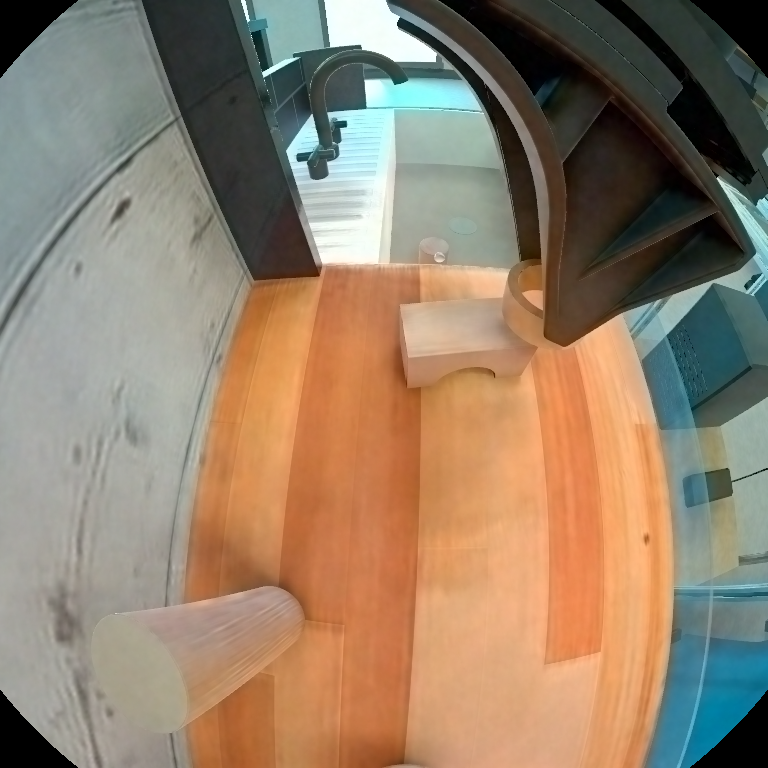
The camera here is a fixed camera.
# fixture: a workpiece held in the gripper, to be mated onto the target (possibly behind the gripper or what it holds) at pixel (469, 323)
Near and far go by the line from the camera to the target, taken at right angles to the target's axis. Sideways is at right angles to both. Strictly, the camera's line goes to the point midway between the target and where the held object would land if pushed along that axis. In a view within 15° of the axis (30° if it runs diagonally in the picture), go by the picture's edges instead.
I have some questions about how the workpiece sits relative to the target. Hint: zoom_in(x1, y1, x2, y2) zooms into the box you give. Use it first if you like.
zoom_in(320, 120, 730, 530)
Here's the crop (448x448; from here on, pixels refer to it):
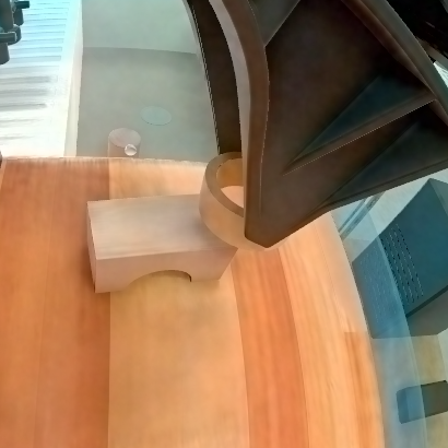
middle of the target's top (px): [163, 222]
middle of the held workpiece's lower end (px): [246, 212]
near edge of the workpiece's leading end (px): [235, 246]
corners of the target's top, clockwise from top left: [86, 201], [219, 192], [240, 246], [95, 260]
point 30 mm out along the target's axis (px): [177, 170]
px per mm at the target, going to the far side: 1.9
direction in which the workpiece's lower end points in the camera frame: [0.10, 0.53, 0.84]
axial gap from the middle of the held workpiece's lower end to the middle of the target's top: 12 mm
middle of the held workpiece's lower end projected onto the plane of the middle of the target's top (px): [236, 229]
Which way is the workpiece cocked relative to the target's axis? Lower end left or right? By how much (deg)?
right, 5.4°
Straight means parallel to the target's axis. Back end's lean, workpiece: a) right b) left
b
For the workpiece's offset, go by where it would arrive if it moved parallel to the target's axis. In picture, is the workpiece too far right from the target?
Yes
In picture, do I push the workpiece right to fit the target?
No
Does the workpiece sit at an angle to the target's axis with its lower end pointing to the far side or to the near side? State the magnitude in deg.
near side, 3.5°
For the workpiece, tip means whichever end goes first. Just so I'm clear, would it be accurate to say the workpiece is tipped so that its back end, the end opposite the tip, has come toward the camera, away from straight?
No
